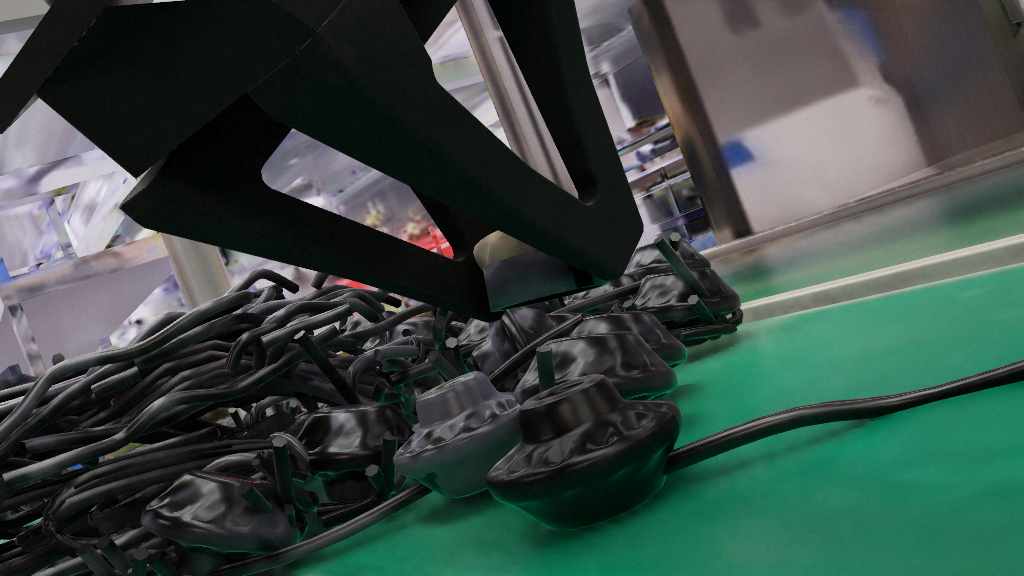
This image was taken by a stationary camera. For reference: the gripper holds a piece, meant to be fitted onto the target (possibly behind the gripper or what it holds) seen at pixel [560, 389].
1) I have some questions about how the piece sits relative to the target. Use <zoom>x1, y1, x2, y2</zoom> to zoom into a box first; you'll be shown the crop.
<zoom>430, 220, 670, 460</zoom>
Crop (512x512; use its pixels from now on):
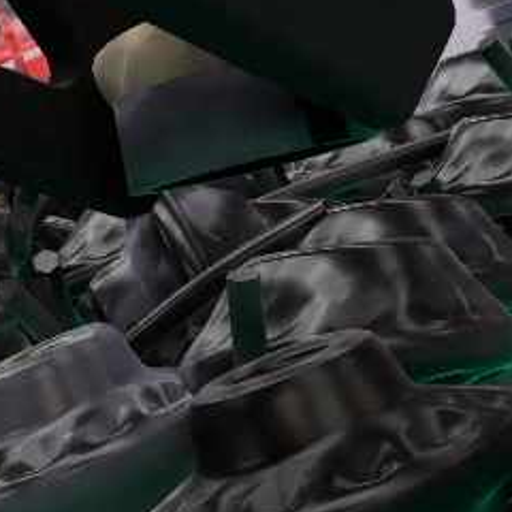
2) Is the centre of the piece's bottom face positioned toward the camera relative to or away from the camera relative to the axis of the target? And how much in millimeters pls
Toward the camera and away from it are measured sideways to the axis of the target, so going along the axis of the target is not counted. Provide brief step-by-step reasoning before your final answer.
Lower end at (256, 165), target at (278, 360)
Gap along the axis ≈ 17.3 mm
Pushed straight on, it lands at (322, 333)
Its miss has a component of 9.3 px away from the camera
Scale that way ≈ 1.28 px/mm
Offset = 9.3 / 1.28 = 7.3 mm
Answer: Away, 7.3 mm
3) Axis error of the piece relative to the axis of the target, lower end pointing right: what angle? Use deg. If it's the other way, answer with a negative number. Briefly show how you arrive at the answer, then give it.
Lower end at (256, 165)
10 mm back along its center line: (232, 64)
If it were straight, that would be at (218, 68)
The difference has a component of 14.5 px right
At about 10.44 px/mm, that's 14.5 / 10.44 = 1.4 mm
Its rear end leans asin(1.4 / 10) = 8° that way, so its lower end points left
Answer: -8
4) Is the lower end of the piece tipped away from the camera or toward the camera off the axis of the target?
Toward
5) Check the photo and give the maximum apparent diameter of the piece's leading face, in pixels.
261 px
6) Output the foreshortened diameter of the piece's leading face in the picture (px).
12 px
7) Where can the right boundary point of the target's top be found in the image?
(372, 324)
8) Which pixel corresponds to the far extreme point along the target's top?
(274, 349)
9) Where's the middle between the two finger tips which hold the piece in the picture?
(289, 127)
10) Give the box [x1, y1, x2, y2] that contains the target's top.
[184, 323, 370, 399]
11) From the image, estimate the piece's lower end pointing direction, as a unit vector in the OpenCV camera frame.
[0.23, 0.97, -0.06]
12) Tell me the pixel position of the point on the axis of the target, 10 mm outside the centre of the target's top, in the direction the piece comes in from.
(238, 260)
